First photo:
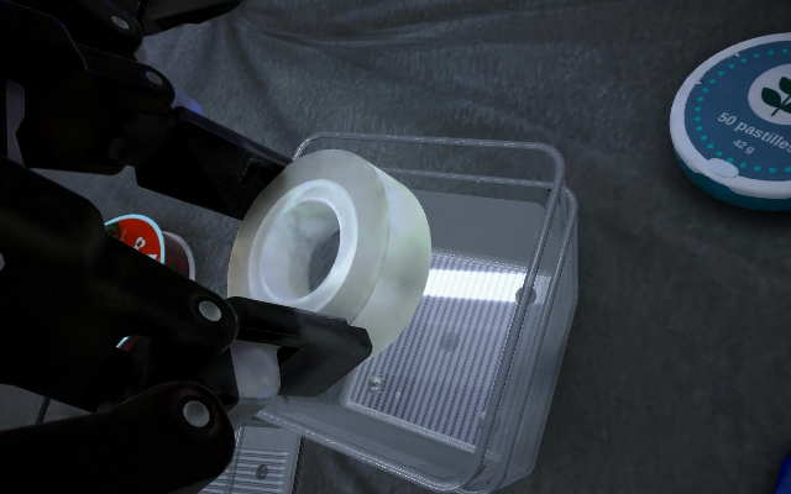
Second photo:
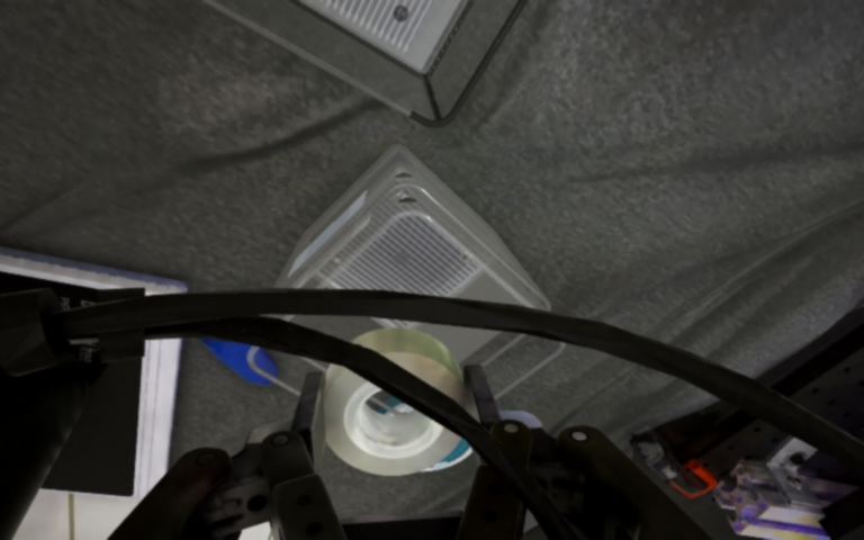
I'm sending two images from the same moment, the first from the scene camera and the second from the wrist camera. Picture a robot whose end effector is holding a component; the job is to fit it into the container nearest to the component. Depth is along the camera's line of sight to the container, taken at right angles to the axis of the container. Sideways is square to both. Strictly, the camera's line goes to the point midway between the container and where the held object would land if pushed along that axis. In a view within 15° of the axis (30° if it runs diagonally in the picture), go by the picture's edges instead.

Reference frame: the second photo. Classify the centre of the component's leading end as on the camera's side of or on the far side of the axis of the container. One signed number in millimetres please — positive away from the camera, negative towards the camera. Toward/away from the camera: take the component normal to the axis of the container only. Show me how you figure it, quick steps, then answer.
The second photo: leading end at (394, 388), container at (411, 353)
The first photo: leading end at (347, 268), container at (367, 273)
Let g be the gap along the axis, d the offset away from the second photo's camera, and s the offset to the right in the second photo
s ≈ -7.9 mm
In the second photo it looks 12.7 mm out along the axis: 0.68 g + 0.73 d + 0.02 s = 12.7
In the first photo it looks 2.3 mm across the axis (down is positive): -0.94 d - 0.33 s = 2.3
Solving: g = 18.6 mm, d = 0.3 mm
=> 0.3
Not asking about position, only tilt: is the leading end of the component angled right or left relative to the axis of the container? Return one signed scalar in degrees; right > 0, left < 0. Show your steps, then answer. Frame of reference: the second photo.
Leading end at (394, 388)
10 mm back along its center line: (395, 403)
If it were straight, that would be at (395, 407)
The difference has a component of 0.1 px left
At about 2.68 px/mm, that's 0.1 / 2.68 = 0.0 mm
Its tail end leans asin(0.0 / 10) = 0° that way
=> 0
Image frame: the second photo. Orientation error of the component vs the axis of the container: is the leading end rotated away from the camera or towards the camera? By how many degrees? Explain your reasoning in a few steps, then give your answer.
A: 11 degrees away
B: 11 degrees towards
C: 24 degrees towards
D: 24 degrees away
If it were straight, the component would be seen about 46° from end-on
It's seen about 35° from end-on
Its tail end leans 46 - 35 = 11° towards the camera, so its leading end points away from the camera
=> A
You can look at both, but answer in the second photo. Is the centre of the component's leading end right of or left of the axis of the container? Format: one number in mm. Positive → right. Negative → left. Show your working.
Leading end at (394, 388), container at (411, 353)
Gap along the axis ≈ 18.5 mm
Pushed straight in, it lands at (392, 355)
Its miss has a component of 18.9 px left
Scale that way ≈ 2.39 px/mm
Offset = 18.9 / 2.39 = 7.9 mm
=> -7.9
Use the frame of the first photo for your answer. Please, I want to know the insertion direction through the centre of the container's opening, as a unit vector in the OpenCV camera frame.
[0.42, 0.42, 0.81]
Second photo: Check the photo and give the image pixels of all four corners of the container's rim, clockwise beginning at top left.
(244, 362), (411, 208), (569, 344), (411, 456)
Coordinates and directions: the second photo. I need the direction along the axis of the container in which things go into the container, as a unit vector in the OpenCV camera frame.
[-0.10, -0.56, 0.82]
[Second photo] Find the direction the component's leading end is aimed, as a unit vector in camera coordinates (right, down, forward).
[-0.09, -0.38, 0.92]
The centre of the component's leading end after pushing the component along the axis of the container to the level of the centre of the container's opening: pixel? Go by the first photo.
(378, 292)
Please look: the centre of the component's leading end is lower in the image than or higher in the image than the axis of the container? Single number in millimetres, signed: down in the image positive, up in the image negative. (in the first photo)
2.3
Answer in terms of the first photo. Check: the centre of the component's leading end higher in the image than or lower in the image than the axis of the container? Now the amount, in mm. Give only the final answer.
Lower, 2.3 mm
